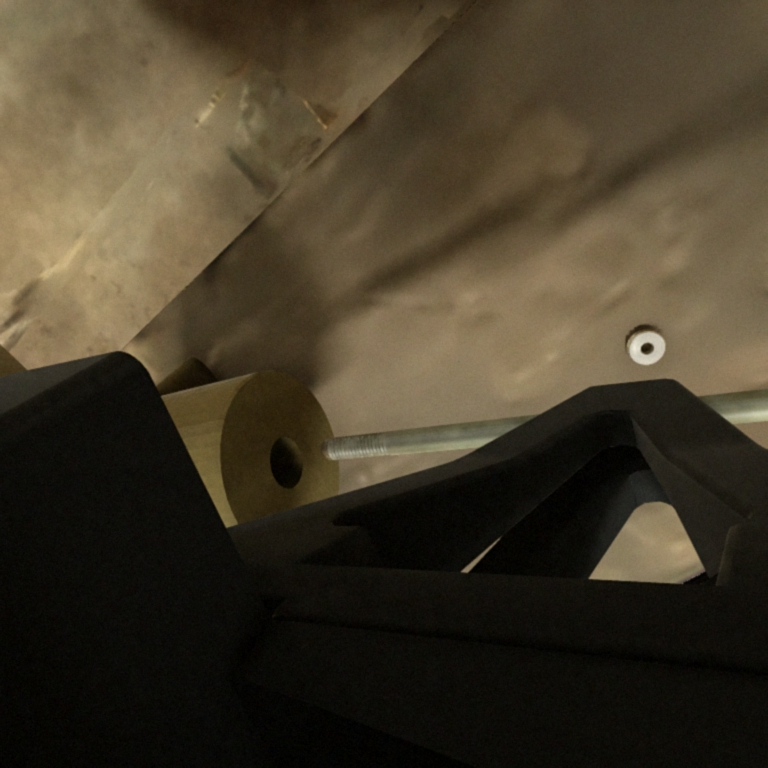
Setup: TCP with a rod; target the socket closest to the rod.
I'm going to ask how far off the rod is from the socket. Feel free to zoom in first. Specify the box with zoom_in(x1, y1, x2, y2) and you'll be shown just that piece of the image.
zoom_in(230, 390, 400, 560)
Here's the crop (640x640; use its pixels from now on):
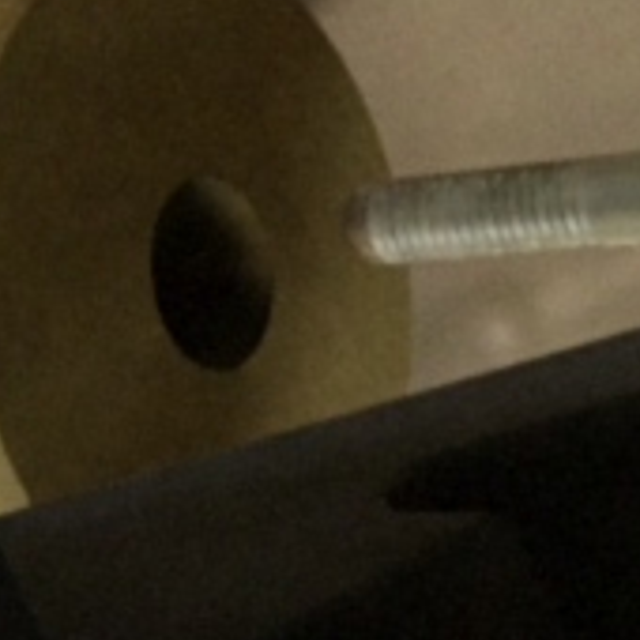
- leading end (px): (350, 225)
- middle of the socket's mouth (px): (214, 273)
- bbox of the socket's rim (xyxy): [150, 178, 273, 370]
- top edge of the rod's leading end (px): (346, 186)
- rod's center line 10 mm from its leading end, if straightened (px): (505, 200)
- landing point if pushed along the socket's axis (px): (293, 234)
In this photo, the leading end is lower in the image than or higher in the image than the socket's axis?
higher
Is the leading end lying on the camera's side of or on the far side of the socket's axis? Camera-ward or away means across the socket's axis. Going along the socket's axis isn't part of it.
far side
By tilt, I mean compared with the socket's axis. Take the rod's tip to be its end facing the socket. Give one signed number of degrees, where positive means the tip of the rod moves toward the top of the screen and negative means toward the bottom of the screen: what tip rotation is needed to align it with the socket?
-3
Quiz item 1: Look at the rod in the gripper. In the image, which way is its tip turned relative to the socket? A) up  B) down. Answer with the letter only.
A
